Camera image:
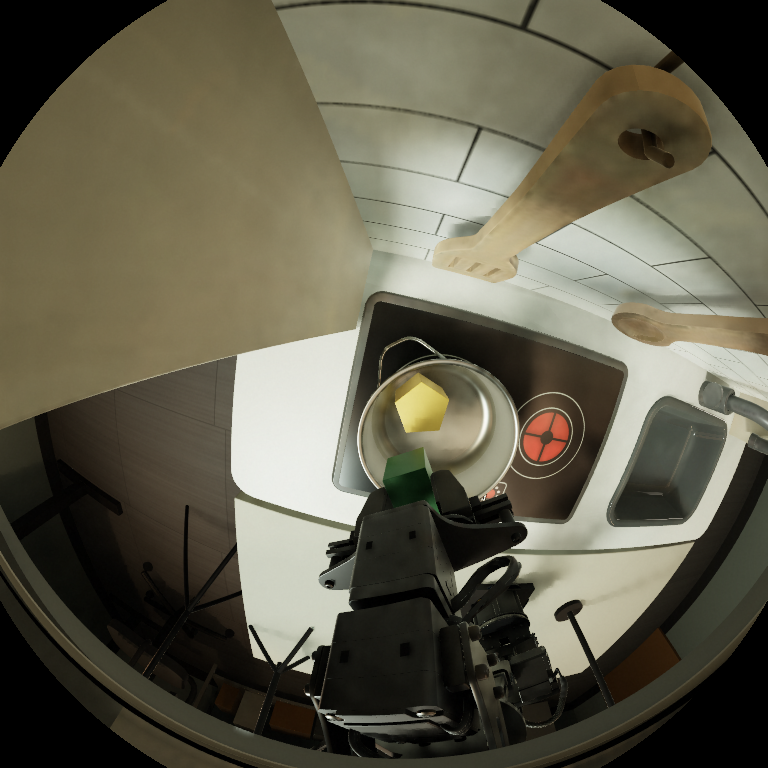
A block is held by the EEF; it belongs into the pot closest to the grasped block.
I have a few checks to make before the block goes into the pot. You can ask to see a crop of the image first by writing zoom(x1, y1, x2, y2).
zoom(260, 270, 570, 580)
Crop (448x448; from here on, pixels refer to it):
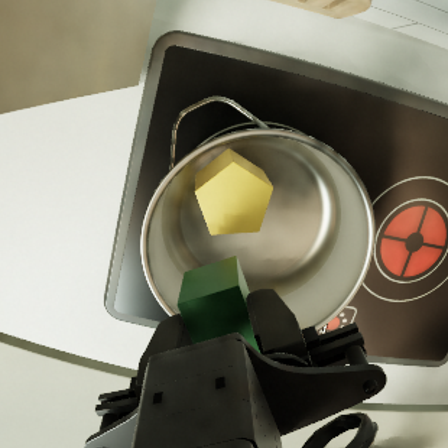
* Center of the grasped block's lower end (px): [223, 298]
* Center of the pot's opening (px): [261, 249]
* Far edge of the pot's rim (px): [276, 342]
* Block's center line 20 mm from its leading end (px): [223, 317]
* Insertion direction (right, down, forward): [0.05, -0.21, 0.98]
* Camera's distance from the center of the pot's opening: 22.0 cm
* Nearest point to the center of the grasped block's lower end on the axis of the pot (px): [265, 260]
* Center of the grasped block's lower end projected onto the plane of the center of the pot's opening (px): [222, 286]
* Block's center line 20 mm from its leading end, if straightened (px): [224, 320]

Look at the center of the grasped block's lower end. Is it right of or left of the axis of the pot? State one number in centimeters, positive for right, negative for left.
-2.3

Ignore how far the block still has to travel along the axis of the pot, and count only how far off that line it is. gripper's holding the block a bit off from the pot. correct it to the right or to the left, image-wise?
to the right

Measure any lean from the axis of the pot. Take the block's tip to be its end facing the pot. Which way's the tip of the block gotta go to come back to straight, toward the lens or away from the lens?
Toward

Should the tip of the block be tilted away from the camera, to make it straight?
No

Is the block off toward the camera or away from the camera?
away from the camera

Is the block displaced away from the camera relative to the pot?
Yes

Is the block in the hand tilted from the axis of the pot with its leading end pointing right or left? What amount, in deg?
Right, 1°

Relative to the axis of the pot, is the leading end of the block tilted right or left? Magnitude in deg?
Right, 1°
